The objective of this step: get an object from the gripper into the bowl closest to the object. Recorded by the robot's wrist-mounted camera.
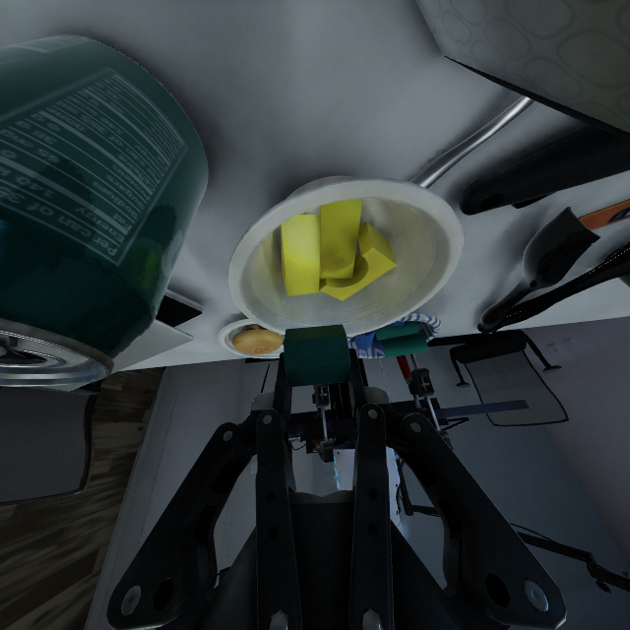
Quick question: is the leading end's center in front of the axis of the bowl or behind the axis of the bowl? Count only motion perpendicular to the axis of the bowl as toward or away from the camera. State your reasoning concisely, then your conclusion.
Leading end at [314, 329], bowl at [341, 295]
Gap along the axis ≈ 20.2 mm
Pushed straight in, it lands at [312, 306]
Its miss has a component of 6.5 px away from the viewer
Scale that way ≈ 0.73 px/mm
Offset = 6.5 / 0.73 = 8.9 mm
Answer: Behind

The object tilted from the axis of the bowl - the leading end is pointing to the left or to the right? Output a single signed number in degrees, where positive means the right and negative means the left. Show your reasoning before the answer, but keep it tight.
Leading end at [314, 329]
30 mm back along its center line: [318, 371]
If it were straight, that would be at [318, 370]
The difference has a component of 1.2 px to the left
At about 1.49 px/mm, that's 1.2 / 1.49 = 0.8 mm
Its rear end leans asin(0.8 / 30) = 2° that way, so its leading end points to the right
Answer: 2

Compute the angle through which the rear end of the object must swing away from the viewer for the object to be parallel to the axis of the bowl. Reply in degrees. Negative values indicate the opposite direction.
-10

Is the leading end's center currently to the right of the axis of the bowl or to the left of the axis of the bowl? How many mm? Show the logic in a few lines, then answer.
Leading end at [314, 329], bowl at [341, 295]
Gap along the axis ≈ 20.2 mm
Pushed straight in, it lands at [312, 306]
Its miss has a component of 30.9 px to the left
Scale that way ≈ 1.31 px/mm
Offset = 30.9 / 1.31 = 23.6 mm
Answer: 23.6 mm left

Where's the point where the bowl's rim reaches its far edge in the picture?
[342, 334]

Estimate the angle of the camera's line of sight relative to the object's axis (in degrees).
74

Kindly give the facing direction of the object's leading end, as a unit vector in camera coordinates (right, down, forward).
[-0.08, -0.93, 0.35]
